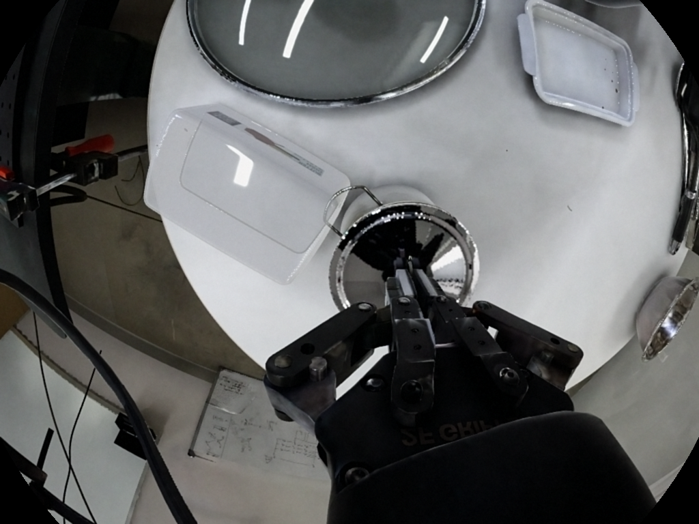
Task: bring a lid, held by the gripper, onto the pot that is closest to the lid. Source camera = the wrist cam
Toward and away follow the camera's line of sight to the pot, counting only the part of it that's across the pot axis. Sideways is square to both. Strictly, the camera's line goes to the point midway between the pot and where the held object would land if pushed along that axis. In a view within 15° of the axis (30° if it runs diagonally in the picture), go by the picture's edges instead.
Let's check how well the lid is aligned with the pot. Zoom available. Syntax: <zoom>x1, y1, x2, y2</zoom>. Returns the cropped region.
<zoom>280, 90, 550, 360</zoom>
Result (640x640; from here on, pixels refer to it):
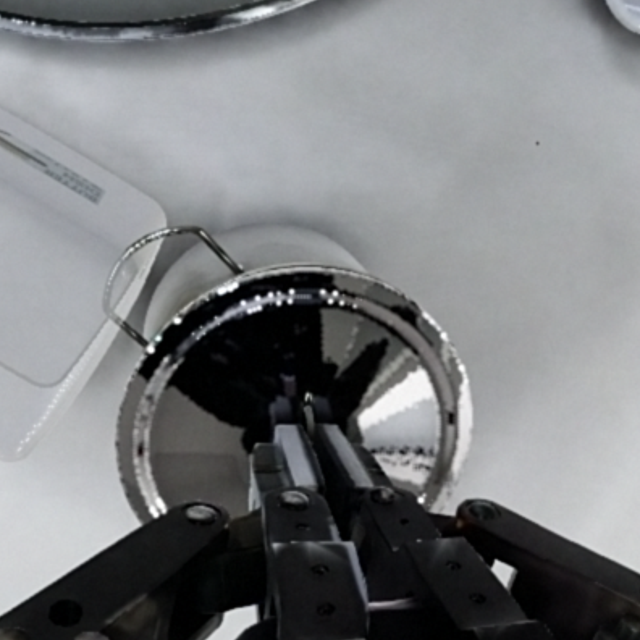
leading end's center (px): (299, 447)

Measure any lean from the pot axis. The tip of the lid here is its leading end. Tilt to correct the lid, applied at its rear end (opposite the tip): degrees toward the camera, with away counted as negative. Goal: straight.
-4°

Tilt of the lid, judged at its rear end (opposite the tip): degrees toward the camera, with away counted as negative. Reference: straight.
4°
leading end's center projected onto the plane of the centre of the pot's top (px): (295, 436)
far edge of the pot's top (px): (333, 554)
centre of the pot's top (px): (296, 434)

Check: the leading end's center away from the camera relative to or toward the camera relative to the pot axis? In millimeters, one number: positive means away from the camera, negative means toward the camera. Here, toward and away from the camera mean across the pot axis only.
0.6
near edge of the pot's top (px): (241, 274)
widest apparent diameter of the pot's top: 343 px
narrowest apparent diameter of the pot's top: 292 px
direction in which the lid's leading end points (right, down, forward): [0.04, -0.42, 0.91]
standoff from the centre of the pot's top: 5.8 mm
